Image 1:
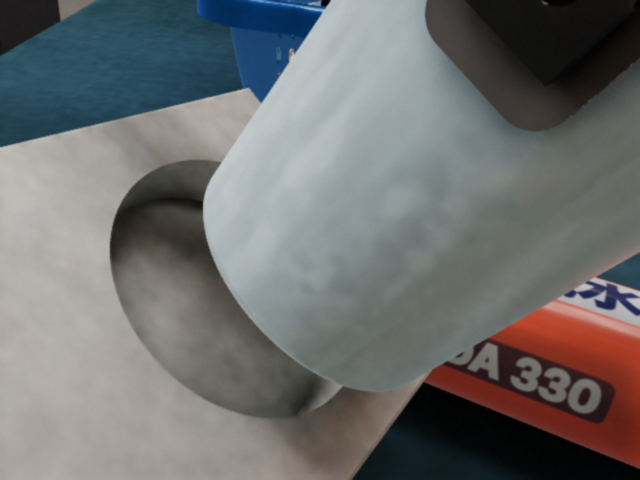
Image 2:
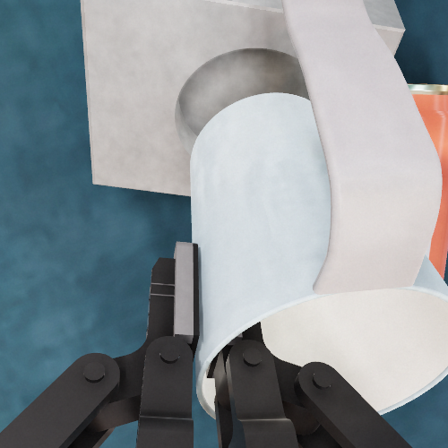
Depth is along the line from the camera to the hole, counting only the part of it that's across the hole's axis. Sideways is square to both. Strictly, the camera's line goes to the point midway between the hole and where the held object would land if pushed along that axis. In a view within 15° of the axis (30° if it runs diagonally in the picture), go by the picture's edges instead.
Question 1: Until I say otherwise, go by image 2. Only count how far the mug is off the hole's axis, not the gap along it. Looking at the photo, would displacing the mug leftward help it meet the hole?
Yes
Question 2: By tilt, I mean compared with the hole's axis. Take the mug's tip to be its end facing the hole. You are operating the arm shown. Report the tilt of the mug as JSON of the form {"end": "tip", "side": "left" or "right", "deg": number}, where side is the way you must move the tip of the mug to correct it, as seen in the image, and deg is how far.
{"end": "tip", "side": "right", "deg": 10}
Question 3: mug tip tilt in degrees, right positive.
-10
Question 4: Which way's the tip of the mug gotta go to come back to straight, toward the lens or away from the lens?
Toward
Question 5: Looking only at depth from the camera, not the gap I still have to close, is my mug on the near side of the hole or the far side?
It's on the far side.
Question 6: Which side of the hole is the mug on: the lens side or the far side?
the far side
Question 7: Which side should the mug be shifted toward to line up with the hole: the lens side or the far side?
the lens side
